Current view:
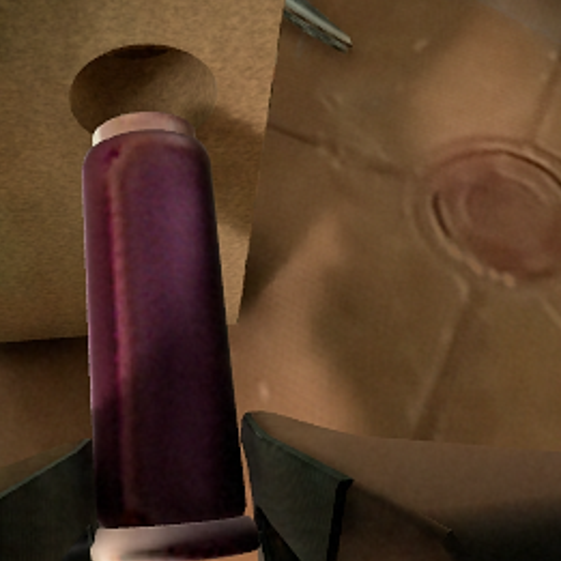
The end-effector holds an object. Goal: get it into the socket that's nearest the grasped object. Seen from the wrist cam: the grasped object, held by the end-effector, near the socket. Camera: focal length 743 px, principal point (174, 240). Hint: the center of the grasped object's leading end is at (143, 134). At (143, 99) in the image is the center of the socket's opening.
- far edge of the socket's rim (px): (147, 146)
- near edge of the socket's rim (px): (139, 43)
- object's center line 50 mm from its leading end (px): (168, 464)
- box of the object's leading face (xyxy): [92, 110, 195, 156]
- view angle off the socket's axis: 47°
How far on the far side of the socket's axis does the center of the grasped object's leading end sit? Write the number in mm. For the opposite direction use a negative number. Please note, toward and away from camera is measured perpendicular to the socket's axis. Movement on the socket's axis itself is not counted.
-0.4
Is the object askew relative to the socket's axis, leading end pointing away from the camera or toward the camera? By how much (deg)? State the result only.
toward, 14°
